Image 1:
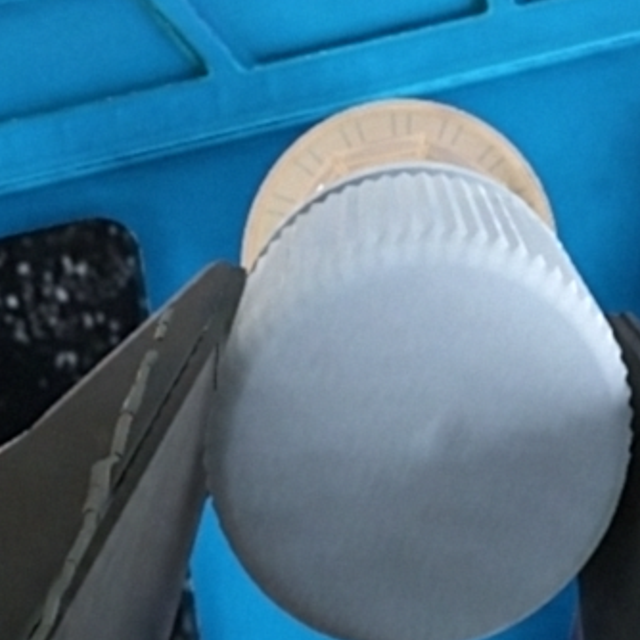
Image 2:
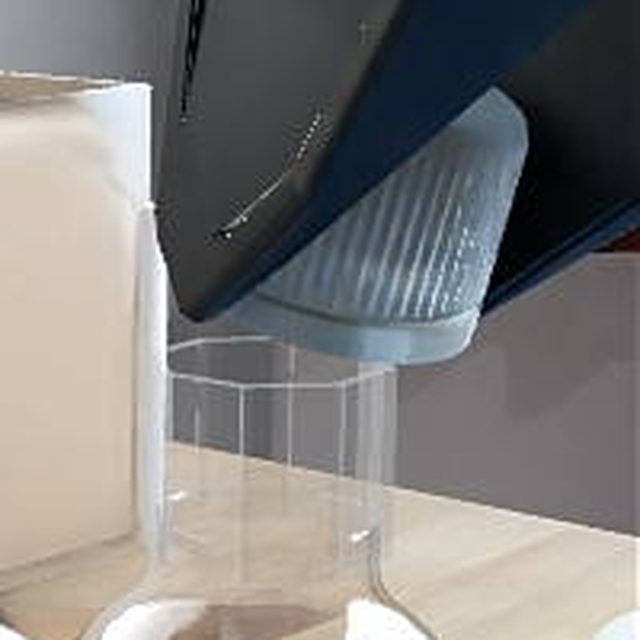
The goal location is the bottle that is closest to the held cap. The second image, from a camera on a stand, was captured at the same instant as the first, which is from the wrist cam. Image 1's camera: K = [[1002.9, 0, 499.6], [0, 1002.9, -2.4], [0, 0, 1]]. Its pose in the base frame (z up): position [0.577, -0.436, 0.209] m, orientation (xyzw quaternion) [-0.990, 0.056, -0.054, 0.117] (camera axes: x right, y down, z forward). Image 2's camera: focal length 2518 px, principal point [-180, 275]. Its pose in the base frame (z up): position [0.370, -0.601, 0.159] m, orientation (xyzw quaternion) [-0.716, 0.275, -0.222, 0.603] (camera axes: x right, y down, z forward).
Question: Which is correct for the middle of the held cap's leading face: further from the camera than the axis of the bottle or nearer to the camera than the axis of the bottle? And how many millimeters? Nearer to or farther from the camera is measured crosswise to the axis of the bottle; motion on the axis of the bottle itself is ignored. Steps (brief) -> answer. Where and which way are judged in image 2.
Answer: Leading end at [317, 295], bottle at [267, 361]
Gap along the axis ≈ 7.8 mm
Pushed straight on, it lands at [315, 369]
Its miss has a component of 7.2 px nearer to the camera
Scale that way ≈ 2.01 px/mm
Offset = 7.2 / 2.01 = 3.6 mm
Final answer: 3.6 mm nearer
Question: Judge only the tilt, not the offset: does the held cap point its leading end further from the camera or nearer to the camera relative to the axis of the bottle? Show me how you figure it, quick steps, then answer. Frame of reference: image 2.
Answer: If it were straight, the held cap would be seen about 79° from end-on
It's seen about 70° from end-on
Its back end leans 79 - 70 = 9° nearer to the camera, so its leading end points further from the camera
Final answer: Further
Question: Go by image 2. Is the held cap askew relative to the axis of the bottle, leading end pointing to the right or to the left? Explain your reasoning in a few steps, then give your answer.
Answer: Leading end at [317, 295]
10 mm back along its center line: [342, 206]
If it were straight, that would be at [319, 199]
The difference has a component of 23.1 px to the right
At about 10.01 px/mm, that's 23.1 / 10.01 = 2.3 mm
Its back end leans asin(2.3 / 10) = 13° that way, so its leading end points to the left
Final answer: Left
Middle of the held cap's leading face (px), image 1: [410, 328]
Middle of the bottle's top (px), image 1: [401, 260]
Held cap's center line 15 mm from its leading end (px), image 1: [419, 399]
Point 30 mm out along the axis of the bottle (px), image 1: [401, 266]
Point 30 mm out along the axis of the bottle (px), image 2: [272, 76]
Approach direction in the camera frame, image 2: [0.01, 0.98, 0.18]
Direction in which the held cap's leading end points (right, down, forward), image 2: [-0.18, 0.91, 0.38]
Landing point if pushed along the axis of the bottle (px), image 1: [410, 321]
